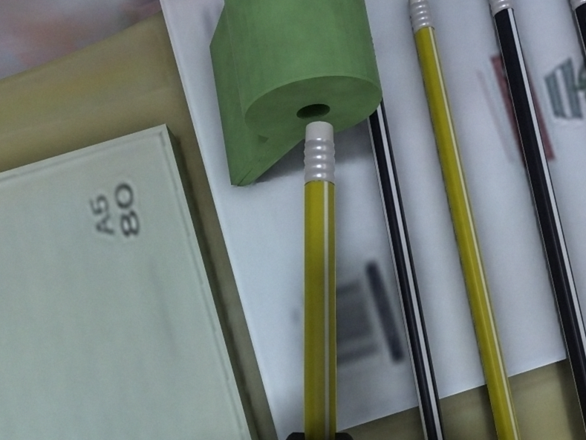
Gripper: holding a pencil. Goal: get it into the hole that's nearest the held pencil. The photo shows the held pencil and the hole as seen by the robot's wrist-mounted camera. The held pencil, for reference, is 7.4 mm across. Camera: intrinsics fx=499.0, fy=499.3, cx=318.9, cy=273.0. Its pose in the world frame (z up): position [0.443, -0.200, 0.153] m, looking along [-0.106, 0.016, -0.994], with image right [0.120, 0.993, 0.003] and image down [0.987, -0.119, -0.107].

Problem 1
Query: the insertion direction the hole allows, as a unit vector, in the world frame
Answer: [-1.00, -0.05, 0.00]
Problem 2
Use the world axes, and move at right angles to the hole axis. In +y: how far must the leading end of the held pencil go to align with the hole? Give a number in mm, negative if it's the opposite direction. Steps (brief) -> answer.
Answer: Move right ≈ -0.9 mm, along [-0.05, 1.00, 0.07]
Move away from the camera ≈ 4.2 mm, along [0.00, 0.07, -1.00]
y: -0.9 × 1.0 + 4.2 × 0.07 = -0.6 mm
Final answer: -0.6
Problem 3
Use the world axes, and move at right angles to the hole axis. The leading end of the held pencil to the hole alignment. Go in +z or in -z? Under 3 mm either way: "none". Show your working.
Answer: Move right ≈ -0.9 mm, along [-0.05, 1.00, 0.07]
Move away from the camera ≈ 4.2 mm, along [0.00, 0.07, -1.00]
z: -0.9 × 0.07 + 4.2 × -1.0 = -4.3 mm
Final answer: -z
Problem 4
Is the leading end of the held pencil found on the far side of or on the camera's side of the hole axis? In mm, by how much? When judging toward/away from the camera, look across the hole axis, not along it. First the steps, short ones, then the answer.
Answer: Leading end at (319, 125), hole at (313, 111)
Gap along the axis ≈ 5.5 mm
Pushed straight in, it lands at (315, 103)
Its miss has a component of 7.4 px towards the camera
Scale that way ≈ 1.74 px/mm
Offset = 7.4 / 1.74 = 4.3 mm
Final answer: Camera's side, 4.3 mm
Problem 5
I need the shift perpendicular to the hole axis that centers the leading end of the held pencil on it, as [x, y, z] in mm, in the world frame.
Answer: [0.0, -0.6, -4.3]
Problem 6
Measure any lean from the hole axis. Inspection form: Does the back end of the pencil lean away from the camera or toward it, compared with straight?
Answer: The back end leans 4° toward the camera.
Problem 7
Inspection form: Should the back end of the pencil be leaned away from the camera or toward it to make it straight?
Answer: The back end should be leaned 4° away from the camera.
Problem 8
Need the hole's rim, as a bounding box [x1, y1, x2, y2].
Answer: [296, 103, 330, 119]
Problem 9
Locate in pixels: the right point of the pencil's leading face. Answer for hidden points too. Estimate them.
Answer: (333, 124)
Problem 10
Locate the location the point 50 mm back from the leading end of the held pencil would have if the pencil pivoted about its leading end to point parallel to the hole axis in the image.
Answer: (355, 330)
